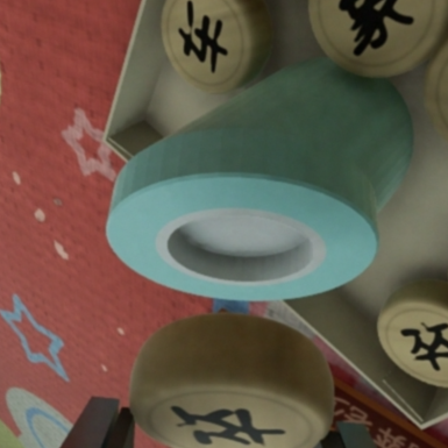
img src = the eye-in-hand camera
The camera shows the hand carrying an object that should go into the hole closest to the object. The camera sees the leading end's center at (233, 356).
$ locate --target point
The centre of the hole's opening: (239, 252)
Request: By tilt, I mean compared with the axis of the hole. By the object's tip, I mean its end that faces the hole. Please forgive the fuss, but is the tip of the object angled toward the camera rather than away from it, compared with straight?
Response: No

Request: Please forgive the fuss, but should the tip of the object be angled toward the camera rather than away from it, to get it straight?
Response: Yes

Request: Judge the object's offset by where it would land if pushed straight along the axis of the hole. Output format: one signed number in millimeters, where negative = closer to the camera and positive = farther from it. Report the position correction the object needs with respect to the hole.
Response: 20.4

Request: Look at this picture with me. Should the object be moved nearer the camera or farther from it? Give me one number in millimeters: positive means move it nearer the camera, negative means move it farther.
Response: -20.4 mm

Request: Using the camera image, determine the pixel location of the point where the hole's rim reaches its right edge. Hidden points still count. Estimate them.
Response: (313, 256)

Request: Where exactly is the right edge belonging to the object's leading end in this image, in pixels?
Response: (324, 363)

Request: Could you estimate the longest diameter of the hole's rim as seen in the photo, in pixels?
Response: 147

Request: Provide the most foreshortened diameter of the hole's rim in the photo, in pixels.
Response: 66

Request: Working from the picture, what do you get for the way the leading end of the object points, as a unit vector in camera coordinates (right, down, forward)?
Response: [0.09, -0.74, 0.67]

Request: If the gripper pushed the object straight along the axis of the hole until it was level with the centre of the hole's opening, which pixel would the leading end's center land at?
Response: (242, 200)

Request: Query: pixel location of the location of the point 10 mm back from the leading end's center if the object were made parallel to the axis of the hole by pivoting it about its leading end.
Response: (229, 426)
